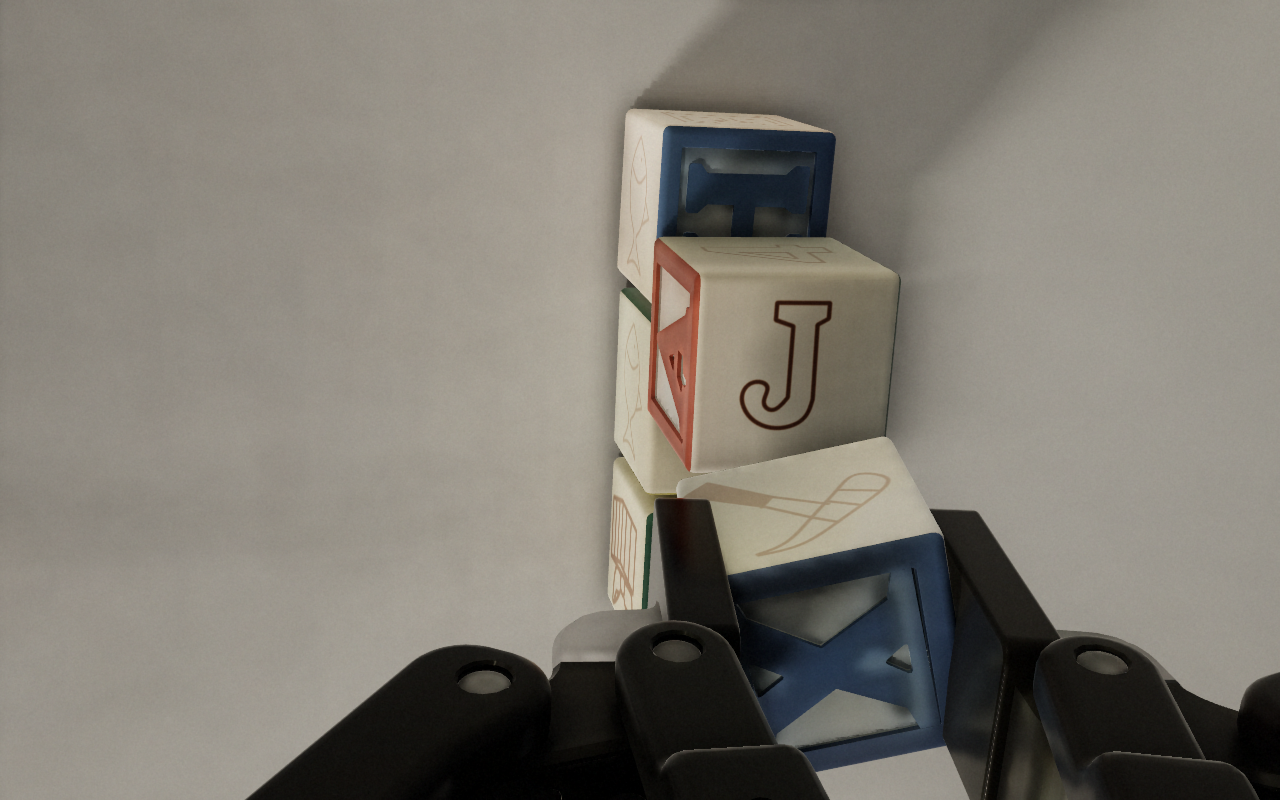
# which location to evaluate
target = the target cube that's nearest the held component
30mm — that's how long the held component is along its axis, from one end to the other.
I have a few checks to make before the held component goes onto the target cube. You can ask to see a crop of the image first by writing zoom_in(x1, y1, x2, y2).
zoom_in(580, 240, 1110, 770)
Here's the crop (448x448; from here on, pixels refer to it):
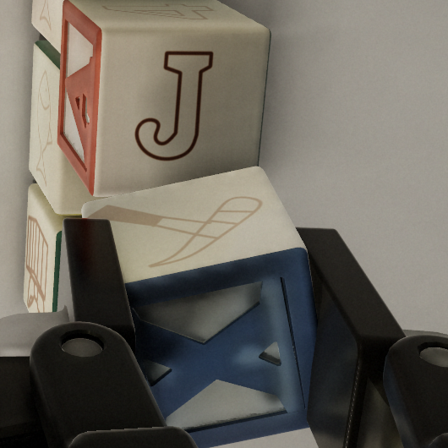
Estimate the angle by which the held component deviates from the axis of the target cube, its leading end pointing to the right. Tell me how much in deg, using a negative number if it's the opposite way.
10
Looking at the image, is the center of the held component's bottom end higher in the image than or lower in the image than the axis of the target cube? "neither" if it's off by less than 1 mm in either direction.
higher
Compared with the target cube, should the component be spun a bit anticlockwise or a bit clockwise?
clockwise
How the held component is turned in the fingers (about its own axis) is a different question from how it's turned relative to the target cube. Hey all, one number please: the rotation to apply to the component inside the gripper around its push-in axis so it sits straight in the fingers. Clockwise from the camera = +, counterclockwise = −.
15°
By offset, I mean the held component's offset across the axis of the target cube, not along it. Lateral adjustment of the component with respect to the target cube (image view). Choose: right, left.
Right
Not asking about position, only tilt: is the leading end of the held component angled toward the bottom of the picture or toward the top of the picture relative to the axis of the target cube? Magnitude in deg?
up, 3 degrees
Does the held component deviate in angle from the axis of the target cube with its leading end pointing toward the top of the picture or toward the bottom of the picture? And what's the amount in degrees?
up, 3 degrees
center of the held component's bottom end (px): x=186, y=261
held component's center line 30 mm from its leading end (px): x=218, y=359
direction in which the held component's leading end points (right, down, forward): [-0.04, -0.35, 0.94]
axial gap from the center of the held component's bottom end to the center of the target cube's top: 45.3 mm
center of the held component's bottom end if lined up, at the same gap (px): x=201, y=270
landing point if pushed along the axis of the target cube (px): x=115, y=172
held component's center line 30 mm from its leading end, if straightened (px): x=254, y=347
